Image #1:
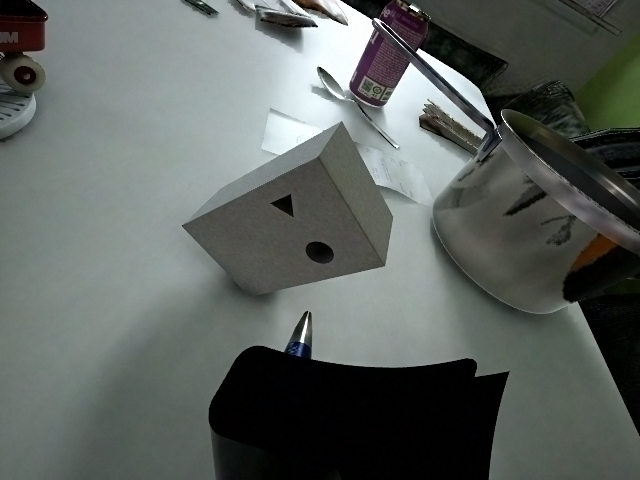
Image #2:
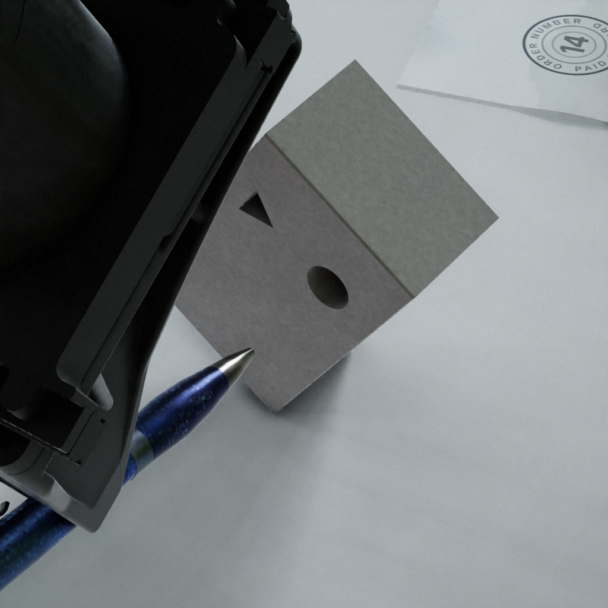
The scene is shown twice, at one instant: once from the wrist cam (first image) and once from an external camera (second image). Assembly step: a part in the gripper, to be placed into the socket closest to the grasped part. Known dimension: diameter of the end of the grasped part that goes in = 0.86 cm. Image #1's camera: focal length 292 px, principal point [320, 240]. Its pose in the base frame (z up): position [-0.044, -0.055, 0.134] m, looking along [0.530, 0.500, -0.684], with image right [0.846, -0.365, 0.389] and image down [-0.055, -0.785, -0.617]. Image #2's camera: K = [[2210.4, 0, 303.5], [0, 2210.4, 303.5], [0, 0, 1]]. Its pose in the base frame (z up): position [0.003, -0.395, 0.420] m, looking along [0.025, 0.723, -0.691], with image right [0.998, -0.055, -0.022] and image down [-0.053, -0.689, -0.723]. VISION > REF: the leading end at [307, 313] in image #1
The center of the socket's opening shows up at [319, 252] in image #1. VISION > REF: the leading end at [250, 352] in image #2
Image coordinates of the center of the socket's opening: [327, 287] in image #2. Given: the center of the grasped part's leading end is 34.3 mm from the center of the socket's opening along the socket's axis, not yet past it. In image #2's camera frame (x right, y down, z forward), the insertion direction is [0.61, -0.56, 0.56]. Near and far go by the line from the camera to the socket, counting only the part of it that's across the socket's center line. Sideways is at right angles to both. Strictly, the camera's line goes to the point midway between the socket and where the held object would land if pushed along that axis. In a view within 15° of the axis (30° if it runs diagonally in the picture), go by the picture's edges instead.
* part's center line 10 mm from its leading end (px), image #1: [301, 338]
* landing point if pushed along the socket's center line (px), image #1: [333, 246]
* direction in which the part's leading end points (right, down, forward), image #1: [0.15, -0.54, 0.82]
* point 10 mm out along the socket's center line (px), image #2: [302, 310]
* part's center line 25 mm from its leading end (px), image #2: [187, 403]
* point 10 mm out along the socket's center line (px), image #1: [312, 269]
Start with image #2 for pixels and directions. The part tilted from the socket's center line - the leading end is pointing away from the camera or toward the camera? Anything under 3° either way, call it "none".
away
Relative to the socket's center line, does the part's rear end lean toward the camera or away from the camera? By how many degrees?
10° toward
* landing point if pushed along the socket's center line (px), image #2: [338, 272]
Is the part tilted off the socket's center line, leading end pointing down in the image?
yes
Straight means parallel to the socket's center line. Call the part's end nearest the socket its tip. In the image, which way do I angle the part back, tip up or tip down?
Tip up
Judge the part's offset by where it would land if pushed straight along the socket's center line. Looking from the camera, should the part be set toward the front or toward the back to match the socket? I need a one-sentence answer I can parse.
It should be set toward the back.
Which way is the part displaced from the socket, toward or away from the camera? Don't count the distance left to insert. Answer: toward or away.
toward
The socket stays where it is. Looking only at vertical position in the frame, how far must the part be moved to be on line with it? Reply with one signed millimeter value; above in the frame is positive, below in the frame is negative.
-1.0 mm
